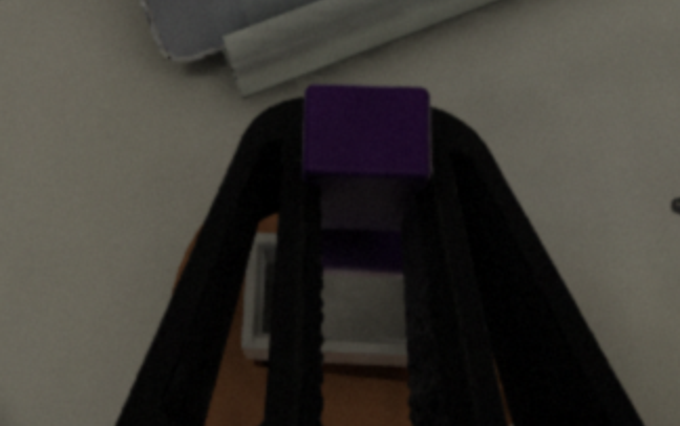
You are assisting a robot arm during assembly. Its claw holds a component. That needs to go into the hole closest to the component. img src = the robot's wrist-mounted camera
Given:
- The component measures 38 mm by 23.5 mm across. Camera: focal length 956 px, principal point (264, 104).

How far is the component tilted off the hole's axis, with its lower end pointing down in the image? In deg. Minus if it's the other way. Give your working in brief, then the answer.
Lower end at (338, 307)
50 mm back along its center line: (347, 250)
If it were straight, that would be at (336, 237)
The difference has a component of 14.0 px down in the image
At about 5.92 px/mm, that's 14.0 / 5.92 = 2.4 mm
Its top leans asin(2.4 / 50) = 3° that way, so its lower end points up in the image
So: -3

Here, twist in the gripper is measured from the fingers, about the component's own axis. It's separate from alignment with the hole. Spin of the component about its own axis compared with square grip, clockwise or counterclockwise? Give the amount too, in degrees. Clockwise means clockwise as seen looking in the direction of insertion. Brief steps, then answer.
Across its lower end, its midline runs from (249, 303) to (429, 311)
Square in the fingers, that would run from (249, 302) to (429, 312)
So it's rolled about 1° counterclockwise
So: Counterclockwise, 1°

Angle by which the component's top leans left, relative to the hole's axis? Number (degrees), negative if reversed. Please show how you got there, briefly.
Lower end at (338, 307)
50 mm back along its center line: (347, 250)
If it were straight, that would be at (336, 237)
The difference has a component of 11.2 px right
At about 6.13 px/mm, that's 11.2 / 6.13 = 1.8 mm
Its top leans asin(1.8 / 50) = 2° that way, so its lower end points left
So: -2

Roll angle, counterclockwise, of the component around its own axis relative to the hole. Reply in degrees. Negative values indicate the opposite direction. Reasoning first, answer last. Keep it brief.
Across its lower end, its midline runs from (249, 303) to (429, 311)
Matched to the hole, that would run from (249, 298) to (429, 317)
So it's rolled about 4° counterclockwise
So: 4

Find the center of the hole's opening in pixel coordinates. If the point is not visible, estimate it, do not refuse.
(348, 318)

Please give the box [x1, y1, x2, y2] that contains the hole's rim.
[253, 256, 440, 384]

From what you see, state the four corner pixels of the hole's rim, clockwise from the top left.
(265, 256), (440, 271), (436, 384), (253, 365)

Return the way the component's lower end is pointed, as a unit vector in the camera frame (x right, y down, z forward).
[0.04, 0.38, 0.92]

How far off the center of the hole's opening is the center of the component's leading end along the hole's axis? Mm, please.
Hard to tell from nearly end-on: probably 0 to 18 mm. A look from the side would help.

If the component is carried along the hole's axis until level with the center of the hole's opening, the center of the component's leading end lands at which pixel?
(339, 315)

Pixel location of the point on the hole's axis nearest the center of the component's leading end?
(347, 310)
